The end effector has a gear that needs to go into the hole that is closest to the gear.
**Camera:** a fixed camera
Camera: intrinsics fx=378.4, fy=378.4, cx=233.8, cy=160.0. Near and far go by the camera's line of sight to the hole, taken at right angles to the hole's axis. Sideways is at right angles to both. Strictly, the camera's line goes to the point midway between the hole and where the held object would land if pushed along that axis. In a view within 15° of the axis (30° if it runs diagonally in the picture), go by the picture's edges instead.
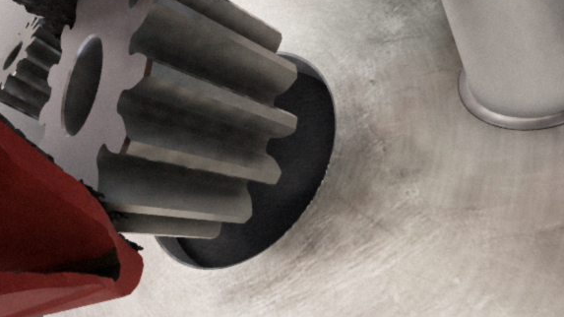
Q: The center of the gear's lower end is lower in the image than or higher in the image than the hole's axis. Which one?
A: higher

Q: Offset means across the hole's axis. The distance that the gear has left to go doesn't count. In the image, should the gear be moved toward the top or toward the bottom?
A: Bottom

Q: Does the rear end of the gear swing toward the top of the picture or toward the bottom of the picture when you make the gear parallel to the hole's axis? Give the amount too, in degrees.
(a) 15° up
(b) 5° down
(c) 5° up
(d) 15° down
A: a

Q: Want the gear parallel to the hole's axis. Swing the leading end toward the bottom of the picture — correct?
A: yes

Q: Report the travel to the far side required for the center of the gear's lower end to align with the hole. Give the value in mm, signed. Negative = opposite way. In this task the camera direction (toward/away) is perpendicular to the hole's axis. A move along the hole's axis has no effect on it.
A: +4.6

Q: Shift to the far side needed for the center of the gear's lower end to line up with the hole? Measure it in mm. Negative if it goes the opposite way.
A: +4.6

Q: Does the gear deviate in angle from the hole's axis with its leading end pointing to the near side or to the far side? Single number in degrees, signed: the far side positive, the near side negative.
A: -1
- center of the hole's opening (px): [225, 150]
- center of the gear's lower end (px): [212, 126]
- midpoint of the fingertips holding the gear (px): [123, 128]
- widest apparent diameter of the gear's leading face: 224 px
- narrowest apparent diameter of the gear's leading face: 135 px
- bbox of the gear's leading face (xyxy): [155, 18, 299, 238]
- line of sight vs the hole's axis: 49°
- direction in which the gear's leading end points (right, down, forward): [0.74, 0.18, 0.64]
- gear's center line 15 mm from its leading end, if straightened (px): [154, 84]
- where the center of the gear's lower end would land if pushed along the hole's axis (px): [244, 148]
